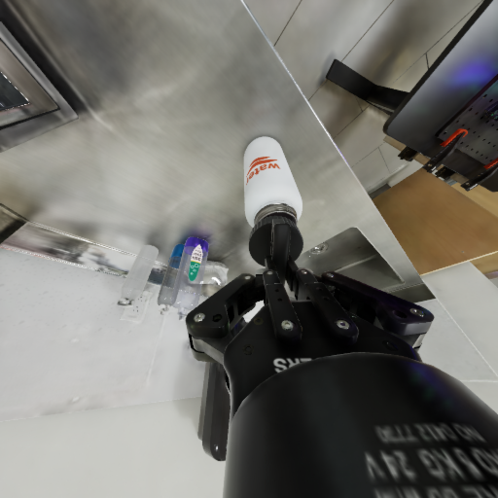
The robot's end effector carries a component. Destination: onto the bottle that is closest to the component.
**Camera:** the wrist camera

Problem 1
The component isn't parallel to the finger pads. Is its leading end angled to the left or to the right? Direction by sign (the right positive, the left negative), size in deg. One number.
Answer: 3

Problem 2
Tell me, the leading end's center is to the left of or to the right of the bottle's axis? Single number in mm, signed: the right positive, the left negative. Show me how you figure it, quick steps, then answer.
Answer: Leading end at (274, 239), bottle at (276, 227)
Gap along the axis ≈ 21.6 mm
Pushed straight on, it lands at (272, 228)
Its miss has a component of 4.3 px to the left
Scale that way ≈ 0.7 px/mm
Offset = 4.3 / 0.7 = 6.1 mm
So: -6.1

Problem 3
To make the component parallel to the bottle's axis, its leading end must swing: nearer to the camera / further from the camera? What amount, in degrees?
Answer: nearer, 21 degrees
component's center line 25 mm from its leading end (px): (276, 249)
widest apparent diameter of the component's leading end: 51 px
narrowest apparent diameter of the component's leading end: 44 px
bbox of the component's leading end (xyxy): [249, 215, 300, 259]
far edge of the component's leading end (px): (278, 259)
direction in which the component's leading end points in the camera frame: [0.05, -0.53, 0.85]
